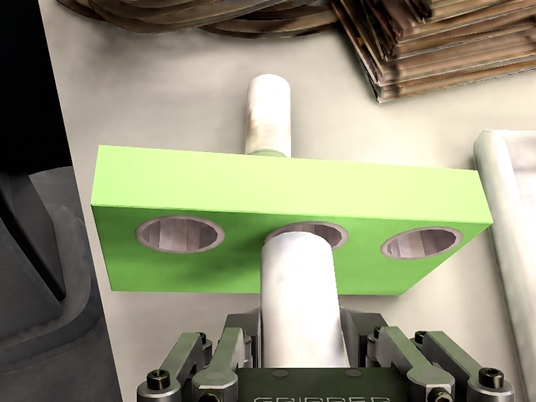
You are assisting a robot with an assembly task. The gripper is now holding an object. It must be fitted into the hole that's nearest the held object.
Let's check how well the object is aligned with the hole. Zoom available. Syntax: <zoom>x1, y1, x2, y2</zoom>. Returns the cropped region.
<zoom>170, 182, 390, 402</zoom>
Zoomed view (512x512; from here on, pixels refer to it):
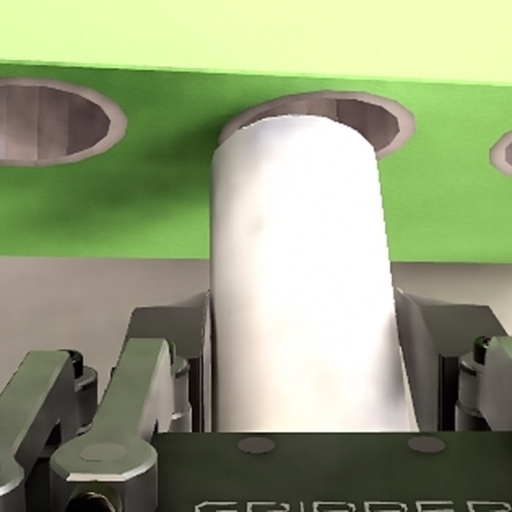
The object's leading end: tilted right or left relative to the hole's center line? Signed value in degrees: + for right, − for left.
+1
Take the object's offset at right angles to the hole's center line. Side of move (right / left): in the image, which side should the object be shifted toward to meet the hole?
Right
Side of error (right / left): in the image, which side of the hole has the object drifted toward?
Left
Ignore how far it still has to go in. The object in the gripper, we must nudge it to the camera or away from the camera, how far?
Away from the camera, 5.1 mm.
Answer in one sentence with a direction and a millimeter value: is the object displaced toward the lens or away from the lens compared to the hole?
It is displaced 5.1 mm toward the lens.
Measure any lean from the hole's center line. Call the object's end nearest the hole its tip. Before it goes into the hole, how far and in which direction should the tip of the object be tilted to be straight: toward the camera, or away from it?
11° toward the camera
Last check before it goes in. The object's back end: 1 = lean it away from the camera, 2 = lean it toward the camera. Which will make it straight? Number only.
1
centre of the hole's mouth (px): (317, 135)
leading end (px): (292, 158)
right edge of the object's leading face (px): (372, 152)
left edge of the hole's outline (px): (234, 142)
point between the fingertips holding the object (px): (300, 298)
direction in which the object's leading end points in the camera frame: [-0.02, -0.76, 0.65]
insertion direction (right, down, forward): [-0.05, -0.87, 0.49]
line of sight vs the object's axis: 55 degrees
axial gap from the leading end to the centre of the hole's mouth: 7.4 mm
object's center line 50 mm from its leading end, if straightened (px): (312, 395)
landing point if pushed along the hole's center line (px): (289, 127)
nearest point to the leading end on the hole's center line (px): (320, 165)
